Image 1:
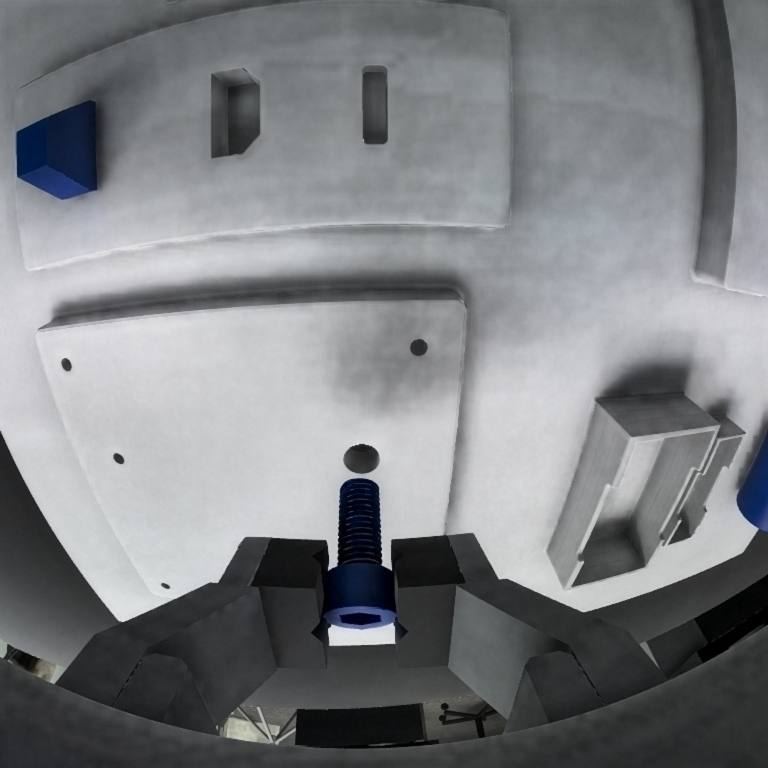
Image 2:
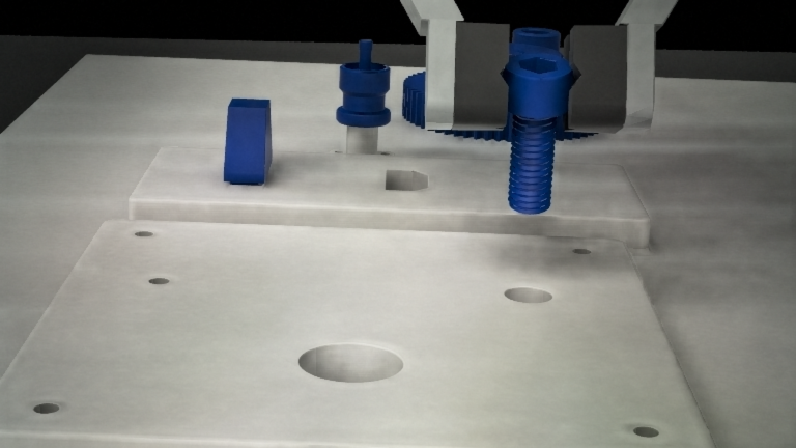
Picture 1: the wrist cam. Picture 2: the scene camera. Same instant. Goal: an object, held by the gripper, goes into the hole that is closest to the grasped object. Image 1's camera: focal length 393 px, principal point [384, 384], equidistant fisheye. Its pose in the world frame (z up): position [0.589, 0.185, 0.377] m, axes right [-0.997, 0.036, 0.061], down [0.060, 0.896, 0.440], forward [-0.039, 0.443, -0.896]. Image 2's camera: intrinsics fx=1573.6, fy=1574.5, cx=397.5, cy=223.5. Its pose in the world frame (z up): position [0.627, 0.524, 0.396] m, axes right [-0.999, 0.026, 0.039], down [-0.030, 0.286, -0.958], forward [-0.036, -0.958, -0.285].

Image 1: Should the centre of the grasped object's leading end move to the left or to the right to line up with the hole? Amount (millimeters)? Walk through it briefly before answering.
Leading end at [359, 488], hole at [361, 459]
Gap along the axis ≈ 16.3 mm
Pushed straight in, it lands at [358, 443]
Its miss has a component of 2.7 px to the left
Scale that way ≈ 4.1 px/mm
Offset = 2.7 / 4.1 = 0.7 mm
Final answer: right, 0.7 mm
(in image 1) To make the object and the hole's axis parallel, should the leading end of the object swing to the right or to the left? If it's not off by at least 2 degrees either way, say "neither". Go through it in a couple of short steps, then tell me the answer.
Leading end at [359, 488]
20 mm back along its center line: [360, 576]
If it were straight, that would be at [361, 564]
The difference has a component of 1.6 px to the left
At about 5.84 px/mm, that's 1.6 / 5.84 = 0.3 mm
Its rear end leans asin(0.3 / 20) = 1° that way, so its leading end points to the right
Final answer: neither
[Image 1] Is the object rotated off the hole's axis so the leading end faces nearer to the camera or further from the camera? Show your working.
If it were straight, the object would be seen about 41° from end-on
It's seen about 53° from end-on
Its rear end leans 53 - 41 = 12° further from the camera, so its leading end points nearer to the camera
Final answer: nearer
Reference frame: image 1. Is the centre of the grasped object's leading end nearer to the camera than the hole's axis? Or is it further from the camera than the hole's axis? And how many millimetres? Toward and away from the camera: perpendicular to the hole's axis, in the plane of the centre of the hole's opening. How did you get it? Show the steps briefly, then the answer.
Image 1: leading end at [359, 488], hole at [361, 459]
Image 2: leading end at [529, 204], hole at [528, 294]
Let g be the gap along the axis, d the offset away from image 1's camera, and s the offset to the right in image 1
s ≈ -0.7 mm
In image 1 it looks 6.0 mm out along the axis: 0.6 g + 0.8 d = 6.0
In image 2 it looks 17.0 mm out along the axis: 0.95 g - 0.32 d + 0.02 s = 17.0
Solving: g = 16.3 mm, d = -4.7 mm
Final answer: nearer, 4.7 mm
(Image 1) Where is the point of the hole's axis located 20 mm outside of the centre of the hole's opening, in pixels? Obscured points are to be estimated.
[363, 517]
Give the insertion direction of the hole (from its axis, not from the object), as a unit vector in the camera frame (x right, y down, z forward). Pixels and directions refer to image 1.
[-0.06, -0.44, 0.90]
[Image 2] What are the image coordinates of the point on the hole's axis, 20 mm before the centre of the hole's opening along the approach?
[535, 192]
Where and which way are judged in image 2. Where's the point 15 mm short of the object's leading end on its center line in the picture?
[533, 131]
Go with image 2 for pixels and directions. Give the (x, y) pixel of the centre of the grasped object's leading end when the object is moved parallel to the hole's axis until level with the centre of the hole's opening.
[523, 286]
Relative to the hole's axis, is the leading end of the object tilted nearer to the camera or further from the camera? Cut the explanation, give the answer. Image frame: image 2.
further
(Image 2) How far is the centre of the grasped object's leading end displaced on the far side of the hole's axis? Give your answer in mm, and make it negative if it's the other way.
4.7
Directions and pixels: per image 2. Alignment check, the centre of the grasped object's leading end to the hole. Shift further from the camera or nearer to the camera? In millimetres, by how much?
nearer, 4.7 mm
